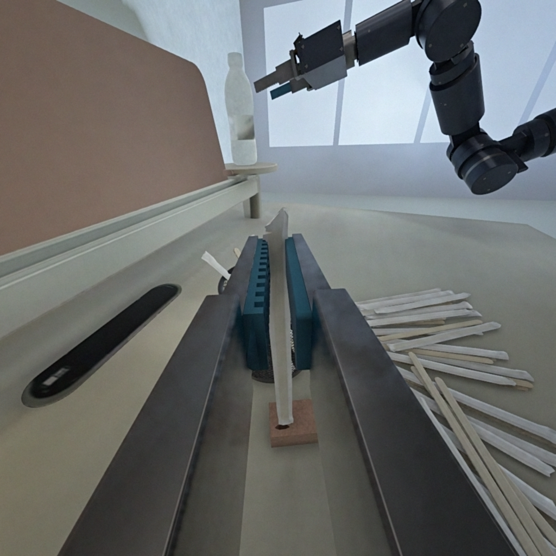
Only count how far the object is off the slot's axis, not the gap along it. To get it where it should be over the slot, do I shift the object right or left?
left
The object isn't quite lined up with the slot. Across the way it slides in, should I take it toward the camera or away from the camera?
away
